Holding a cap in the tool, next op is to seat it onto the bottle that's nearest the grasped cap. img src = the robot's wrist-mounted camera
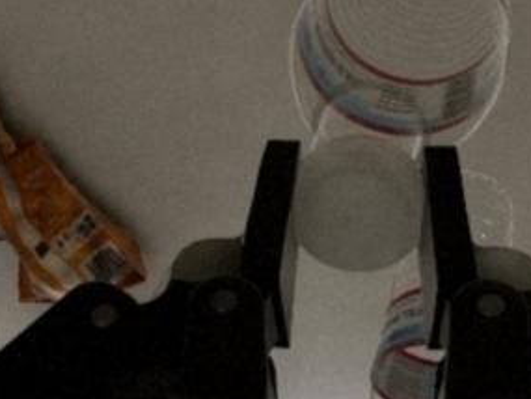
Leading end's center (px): (358, 194)
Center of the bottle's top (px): (361, 159)
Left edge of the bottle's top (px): (311, 143)
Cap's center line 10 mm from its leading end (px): (358, 216)
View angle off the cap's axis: 27.0°
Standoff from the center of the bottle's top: 4 mm
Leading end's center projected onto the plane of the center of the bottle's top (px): (362, 181)
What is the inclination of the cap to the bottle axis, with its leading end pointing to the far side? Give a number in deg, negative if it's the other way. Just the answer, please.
14.8
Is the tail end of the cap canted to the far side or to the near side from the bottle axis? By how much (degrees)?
14.8° to the near side
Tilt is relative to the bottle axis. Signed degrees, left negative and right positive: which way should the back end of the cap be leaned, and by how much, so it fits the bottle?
-7.2°
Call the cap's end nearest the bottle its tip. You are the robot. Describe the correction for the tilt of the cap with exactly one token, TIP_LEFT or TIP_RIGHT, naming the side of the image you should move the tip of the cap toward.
TIP_RIGHT
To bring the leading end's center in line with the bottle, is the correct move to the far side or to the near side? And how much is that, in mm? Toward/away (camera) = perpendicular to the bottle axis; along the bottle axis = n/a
6 mm to the near side
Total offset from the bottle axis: 6 mm
